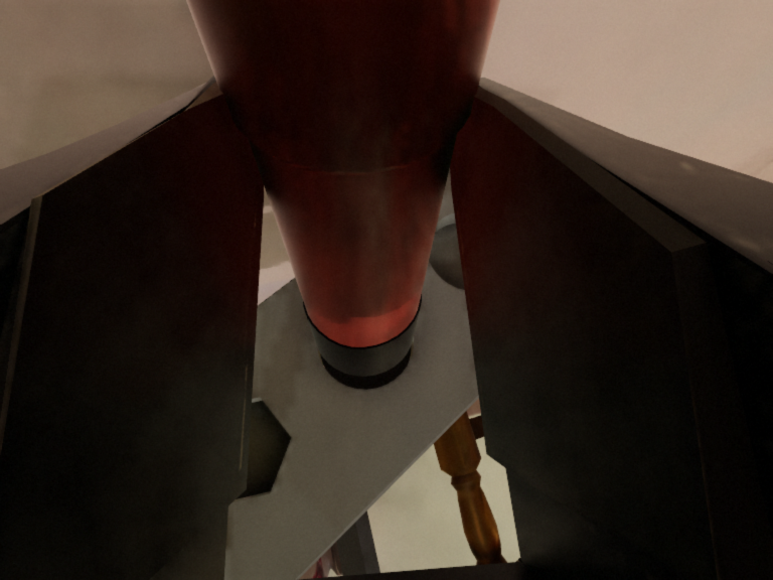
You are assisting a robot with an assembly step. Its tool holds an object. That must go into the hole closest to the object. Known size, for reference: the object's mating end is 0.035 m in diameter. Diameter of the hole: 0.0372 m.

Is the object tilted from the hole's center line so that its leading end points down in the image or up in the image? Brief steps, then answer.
Leading end at (364, 329)
50 mm back along its center line: (359, 236)
If it were straight, that would be at (361, 274)
The difference has a component of 40.0 px up in the image
At about 3.79 px/mm, that's 40.0 / 3.79 = 10.6 mm
Its tail end leans asin(10.6 / 50) = 12° that way, so its leading end points down in the image
Answer: Down
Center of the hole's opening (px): (365, 339)
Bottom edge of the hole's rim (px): (364, 389)
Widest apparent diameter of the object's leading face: 99 px
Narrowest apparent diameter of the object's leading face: 89 px
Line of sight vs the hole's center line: 13°
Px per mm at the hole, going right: 2.6
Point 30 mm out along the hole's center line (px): (364, 318)
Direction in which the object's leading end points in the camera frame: [-0.02, 0.54, 0.84]

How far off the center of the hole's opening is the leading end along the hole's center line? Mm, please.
Can't tell exactly from nearly end-on: about 2 to 19 mm. A side view would settle it.
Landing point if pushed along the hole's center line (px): (364, 338)
